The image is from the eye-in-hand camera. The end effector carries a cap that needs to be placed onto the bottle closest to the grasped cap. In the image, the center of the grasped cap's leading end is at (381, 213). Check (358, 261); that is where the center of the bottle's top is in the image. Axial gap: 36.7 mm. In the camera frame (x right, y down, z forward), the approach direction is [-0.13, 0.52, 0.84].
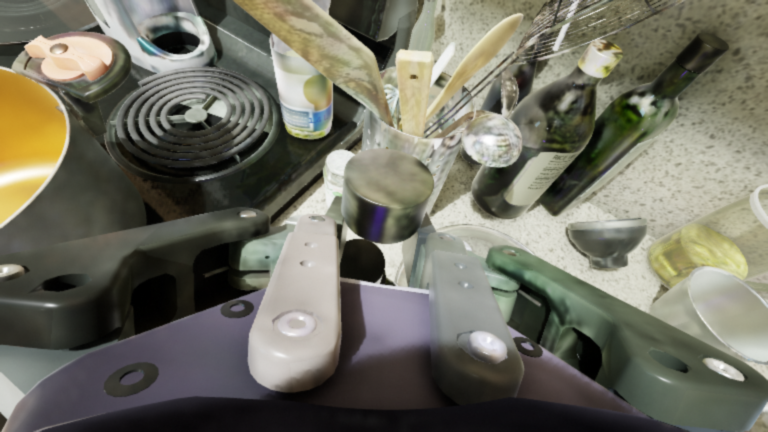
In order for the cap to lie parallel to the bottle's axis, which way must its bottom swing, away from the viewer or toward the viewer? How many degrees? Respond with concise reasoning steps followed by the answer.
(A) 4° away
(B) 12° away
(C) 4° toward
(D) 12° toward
If it were straight, the cap would be seen about 33° from end-on
It's seen about 45° from end-on
Its tail end leans 45 - 33 = 12° away from the viewer, so its bottom points toward the viewer
Answer: B
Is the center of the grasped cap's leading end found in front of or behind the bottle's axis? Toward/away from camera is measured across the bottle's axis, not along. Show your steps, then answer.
Bottom at (381, 213), bottle at (358, 261)
Gap along the axis ≈ 36.7 mm
Pushed straight on, it lands at (372, 255)
Its miss has a component of 8.8 px away from the viewer
Scale that way ≈ 1.98 px/mm
Offset = 8.8 / 1.98 = 4.4 mm
Answer: Behind
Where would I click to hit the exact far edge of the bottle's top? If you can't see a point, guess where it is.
(363, 238)
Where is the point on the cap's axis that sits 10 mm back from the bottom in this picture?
(385, 194)
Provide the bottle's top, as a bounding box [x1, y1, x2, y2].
[332, 238, 385, 287]
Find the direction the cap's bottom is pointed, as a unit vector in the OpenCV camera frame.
[-0.15, 0.68, 0.72]
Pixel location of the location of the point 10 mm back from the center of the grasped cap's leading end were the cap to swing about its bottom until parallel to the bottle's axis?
(385, 198)
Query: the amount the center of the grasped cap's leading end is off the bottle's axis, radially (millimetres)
7.0
